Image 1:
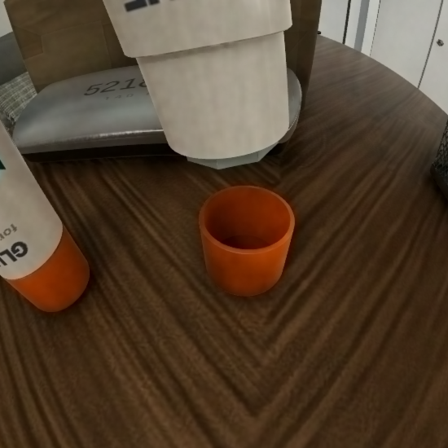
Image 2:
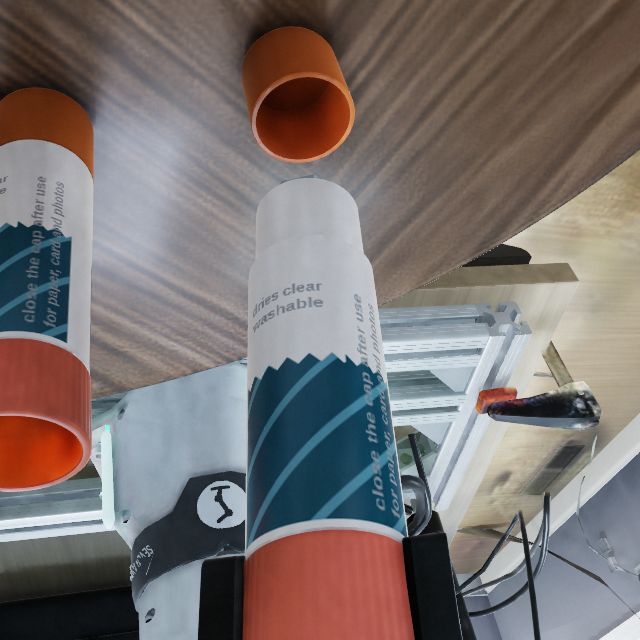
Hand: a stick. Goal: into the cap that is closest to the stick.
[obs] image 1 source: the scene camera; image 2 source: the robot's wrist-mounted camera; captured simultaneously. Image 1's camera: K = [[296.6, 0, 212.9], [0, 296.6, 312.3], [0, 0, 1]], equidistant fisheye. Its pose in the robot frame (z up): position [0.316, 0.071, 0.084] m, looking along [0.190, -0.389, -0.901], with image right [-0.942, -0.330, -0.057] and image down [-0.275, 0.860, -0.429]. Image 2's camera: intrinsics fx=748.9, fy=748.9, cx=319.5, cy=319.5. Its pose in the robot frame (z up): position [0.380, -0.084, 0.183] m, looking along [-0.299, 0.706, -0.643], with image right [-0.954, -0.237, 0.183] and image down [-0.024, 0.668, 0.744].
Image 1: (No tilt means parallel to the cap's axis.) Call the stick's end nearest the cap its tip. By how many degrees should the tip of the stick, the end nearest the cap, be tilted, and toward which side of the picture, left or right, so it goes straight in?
8° to the left

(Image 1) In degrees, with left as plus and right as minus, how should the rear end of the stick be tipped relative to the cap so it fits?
-8°

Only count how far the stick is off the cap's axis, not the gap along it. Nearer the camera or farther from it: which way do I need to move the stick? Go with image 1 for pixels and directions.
Farther from it.

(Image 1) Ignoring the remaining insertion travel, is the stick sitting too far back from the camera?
No.
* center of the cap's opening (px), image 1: (247, 215)
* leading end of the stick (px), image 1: (230, 141)
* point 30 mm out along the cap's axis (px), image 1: (250, 116)
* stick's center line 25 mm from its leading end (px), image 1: (203, 20)
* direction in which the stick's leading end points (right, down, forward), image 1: [0.19, 0.42, 0.89]
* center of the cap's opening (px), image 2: (303, 120)
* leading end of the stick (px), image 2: (306, 206)
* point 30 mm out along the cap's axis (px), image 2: (326, 196)
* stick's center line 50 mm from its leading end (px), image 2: (317, 384)
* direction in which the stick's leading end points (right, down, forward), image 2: [-0.05, -0.76, 0.64]
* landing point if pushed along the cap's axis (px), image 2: (288, 138)
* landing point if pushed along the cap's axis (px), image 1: (231, 228)
